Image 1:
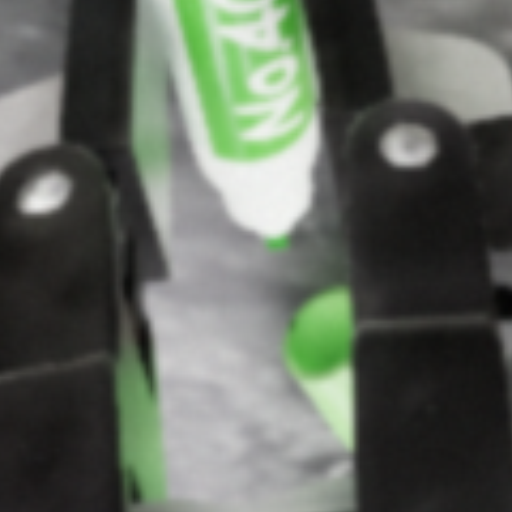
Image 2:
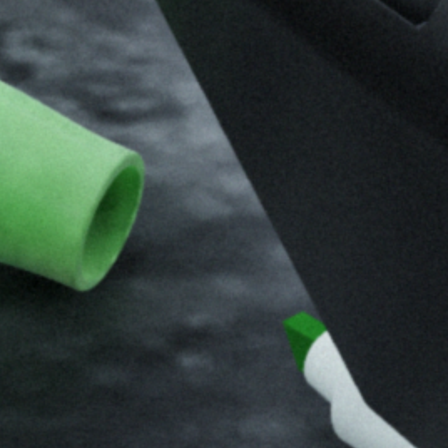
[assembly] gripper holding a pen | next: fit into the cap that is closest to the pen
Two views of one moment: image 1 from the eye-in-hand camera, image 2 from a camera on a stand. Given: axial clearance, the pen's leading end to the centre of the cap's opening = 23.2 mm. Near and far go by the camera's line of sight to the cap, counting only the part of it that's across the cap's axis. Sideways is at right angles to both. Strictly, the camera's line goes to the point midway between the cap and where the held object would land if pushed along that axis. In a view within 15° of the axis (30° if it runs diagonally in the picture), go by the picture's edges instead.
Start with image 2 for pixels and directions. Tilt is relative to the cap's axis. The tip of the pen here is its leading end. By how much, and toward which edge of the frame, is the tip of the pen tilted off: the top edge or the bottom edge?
6° toward the top edge
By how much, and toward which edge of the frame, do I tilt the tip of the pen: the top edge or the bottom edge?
6° toward the bottom edge
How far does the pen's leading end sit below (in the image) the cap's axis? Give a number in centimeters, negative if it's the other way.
+0.2
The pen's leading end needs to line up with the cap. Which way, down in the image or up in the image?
Up
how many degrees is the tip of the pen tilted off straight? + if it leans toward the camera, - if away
-26°
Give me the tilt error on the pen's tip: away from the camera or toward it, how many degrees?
Away from the camera, 26°
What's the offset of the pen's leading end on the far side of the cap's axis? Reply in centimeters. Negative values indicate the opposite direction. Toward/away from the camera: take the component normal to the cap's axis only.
-0.5
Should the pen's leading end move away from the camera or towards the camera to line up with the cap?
Away
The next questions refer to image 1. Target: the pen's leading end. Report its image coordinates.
(277, 239)
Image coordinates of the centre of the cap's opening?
(326, 332)
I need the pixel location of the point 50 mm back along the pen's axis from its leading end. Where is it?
(234, 37)
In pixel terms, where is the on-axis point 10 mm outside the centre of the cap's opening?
(292, 296)
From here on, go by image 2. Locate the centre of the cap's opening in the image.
(111, 223)
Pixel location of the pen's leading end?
(292, 328)
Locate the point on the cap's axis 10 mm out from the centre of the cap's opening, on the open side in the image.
(196, 259)
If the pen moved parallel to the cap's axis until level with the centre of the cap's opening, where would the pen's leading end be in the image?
(88, 239)
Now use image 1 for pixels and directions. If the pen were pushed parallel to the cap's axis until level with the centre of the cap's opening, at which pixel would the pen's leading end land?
(357, 328)
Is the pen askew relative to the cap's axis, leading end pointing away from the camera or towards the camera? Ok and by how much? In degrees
Away, 24 degrees
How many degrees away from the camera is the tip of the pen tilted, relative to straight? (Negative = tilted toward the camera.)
24°
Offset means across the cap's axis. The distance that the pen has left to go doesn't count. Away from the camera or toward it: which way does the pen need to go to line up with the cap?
away
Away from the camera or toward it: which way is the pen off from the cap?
toward
